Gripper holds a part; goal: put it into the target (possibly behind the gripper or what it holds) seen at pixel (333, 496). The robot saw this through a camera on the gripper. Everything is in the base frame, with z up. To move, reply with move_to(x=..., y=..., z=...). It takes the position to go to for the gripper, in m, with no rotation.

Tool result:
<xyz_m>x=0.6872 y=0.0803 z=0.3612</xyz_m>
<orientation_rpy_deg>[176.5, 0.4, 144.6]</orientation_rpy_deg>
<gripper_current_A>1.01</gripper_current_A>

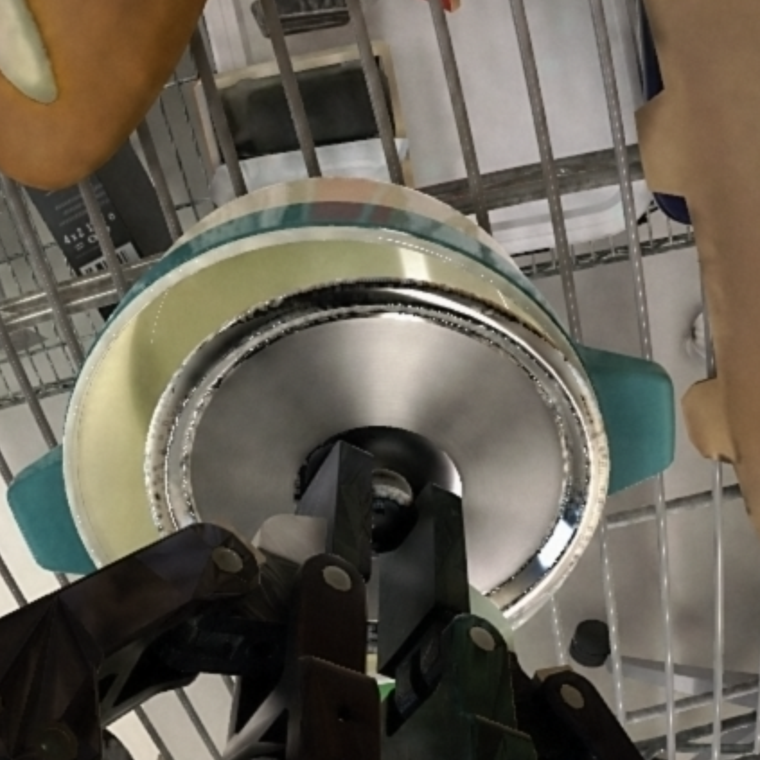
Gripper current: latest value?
1.01 A
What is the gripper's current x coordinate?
0.6872 m
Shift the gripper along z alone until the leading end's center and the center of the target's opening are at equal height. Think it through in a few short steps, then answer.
Now at x=0.6872 y=0.0803 z=0.3612
Move by x=0.0000 y=0.0000 z=-0.0071
x: 0.6872 + 0.0000 = 0.6872
y: 0.0803 + 0.0000 = 0.0803
z: 0.3612 - 0.0071 = 0.3541
=> move_to(x=0.6872, y=0.0803, z=0.3541)
